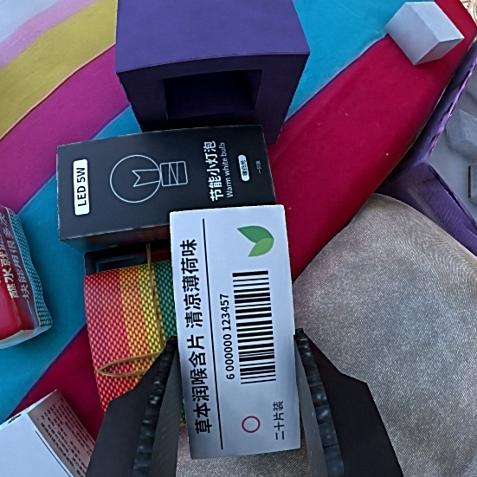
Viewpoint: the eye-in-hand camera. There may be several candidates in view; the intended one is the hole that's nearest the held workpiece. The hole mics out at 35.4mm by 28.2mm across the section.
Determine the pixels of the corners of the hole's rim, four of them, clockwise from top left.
(155, 79), (263, 68), (254, 110), (167, 120)
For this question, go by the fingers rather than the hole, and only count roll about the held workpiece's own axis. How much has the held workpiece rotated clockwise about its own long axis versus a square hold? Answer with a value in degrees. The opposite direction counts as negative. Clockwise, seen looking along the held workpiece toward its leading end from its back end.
5
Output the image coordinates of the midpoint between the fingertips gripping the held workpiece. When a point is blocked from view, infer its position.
(236, 340)
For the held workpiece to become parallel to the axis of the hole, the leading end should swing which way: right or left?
Left
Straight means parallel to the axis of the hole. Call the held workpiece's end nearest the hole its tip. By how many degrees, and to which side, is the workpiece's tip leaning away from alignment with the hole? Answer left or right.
3 degrees, right
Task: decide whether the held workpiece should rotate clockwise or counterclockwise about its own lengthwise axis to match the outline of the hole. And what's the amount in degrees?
Counterclockwise, 1 deg
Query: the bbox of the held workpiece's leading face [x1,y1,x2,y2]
[169, 203, 283, 229]
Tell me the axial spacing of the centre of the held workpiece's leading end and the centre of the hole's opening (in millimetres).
46.8 mm
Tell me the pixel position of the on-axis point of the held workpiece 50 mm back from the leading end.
(237, 372)
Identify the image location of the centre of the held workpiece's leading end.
(225, 217)
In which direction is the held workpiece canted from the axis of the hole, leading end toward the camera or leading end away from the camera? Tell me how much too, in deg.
Away, 1 deg
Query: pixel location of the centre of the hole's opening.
(210, 95)
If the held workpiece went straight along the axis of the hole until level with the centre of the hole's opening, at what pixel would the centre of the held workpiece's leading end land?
(208, 96)
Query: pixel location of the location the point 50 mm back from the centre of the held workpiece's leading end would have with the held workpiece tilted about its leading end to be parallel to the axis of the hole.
(246, 371)
